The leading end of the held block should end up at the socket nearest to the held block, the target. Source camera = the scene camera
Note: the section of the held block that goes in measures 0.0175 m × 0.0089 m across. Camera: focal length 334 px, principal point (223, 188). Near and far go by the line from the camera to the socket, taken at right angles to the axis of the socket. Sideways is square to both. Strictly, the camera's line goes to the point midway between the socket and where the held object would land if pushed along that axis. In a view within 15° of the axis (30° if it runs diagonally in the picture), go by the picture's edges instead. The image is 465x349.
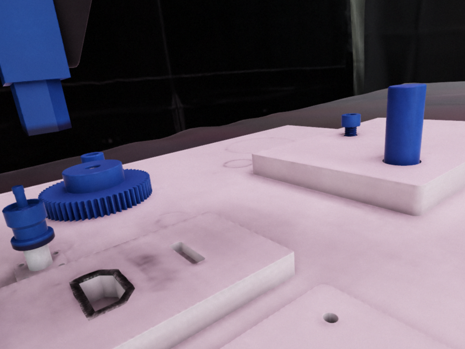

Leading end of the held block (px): (47, 129)
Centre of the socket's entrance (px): (102, 288)
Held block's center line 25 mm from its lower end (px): (14, 7)
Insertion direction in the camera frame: [0.10, 0.94, 0.32]
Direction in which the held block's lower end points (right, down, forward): [0.10, 0.94, 0.32]
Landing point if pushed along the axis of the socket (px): (93, 301)
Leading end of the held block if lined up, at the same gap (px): (60, 125)
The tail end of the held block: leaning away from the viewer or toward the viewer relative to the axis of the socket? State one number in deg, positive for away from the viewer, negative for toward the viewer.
0.2
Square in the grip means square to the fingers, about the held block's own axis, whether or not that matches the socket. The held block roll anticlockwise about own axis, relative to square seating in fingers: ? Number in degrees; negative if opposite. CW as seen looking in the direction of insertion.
-0.9
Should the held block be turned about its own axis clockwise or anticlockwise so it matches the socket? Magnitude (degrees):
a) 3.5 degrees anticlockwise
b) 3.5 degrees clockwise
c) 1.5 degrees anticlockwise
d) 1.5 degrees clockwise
a
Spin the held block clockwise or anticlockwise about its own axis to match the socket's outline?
Anticlockwise
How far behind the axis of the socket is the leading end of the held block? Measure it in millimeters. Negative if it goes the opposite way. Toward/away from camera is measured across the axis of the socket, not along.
-4.7
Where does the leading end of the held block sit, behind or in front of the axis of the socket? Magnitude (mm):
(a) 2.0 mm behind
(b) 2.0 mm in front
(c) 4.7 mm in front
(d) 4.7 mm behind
c
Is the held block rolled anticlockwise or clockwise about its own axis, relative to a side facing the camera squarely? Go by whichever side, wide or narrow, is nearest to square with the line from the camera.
Anticlockwise
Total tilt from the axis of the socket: 0.2 degrees
